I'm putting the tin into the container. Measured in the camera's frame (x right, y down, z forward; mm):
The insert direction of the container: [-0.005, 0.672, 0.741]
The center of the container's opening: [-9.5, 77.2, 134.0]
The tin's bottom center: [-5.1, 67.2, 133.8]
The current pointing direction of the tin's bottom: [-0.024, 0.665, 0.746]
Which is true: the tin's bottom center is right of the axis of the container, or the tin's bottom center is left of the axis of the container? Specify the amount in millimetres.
4 mm right

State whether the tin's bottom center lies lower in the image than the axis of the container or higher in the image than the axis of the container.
higher

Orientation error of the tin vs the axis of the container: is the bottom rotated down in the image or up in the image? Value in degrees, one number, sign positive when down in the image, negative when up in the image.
0

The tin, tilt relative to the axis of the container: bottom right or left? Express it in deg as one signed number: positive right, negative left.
-1
